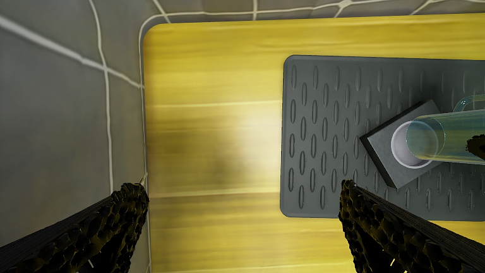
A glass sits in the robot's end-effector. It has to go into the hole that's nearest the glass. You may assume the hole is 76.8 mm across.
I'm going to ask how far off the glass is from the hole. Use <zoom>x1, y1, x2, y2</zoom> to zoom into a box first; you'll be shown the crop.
<zoom>345, 70, 485, 210</zoom>
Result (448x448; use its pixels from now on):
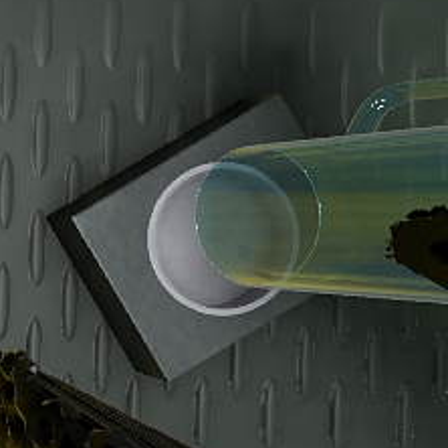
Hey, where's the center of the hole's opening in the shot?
(223, 238)
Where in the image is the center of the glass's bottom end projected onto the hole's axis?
(235, 239)
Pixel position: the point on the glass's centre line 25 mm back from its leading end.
(306, 215)
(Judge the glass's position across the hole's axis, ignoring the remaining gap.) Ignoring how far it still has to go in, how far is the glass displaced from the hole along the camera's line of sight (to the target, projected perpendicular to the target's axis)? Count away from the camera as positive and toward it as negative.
+11.9 mm
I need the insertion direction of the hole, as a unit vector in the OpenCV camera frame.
[-0.01, 0.00, 1.00]
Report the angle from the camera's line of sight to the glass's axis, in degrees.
47.1°
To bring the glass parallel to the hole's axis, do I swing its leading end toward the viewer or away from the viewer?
Away
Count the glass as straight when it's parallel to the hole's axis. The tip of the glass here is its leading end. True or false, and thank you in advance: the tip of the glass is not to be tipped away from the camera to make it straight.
False
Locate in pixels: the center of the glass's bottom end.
(257, 216)
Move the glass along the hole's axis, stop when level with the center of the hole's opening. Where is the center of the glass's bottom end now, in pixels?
(246, 216)
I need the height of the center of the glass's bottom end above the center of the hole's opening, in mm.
7.4 mm
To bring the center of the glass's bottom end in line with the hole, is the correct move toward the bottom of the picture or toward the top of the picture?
Down
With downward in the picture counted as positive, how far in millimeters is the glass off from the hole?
-12.6 mm
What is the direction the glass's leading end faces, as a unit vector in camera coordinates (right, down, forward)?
[-0.11, 0.01, 0.99]
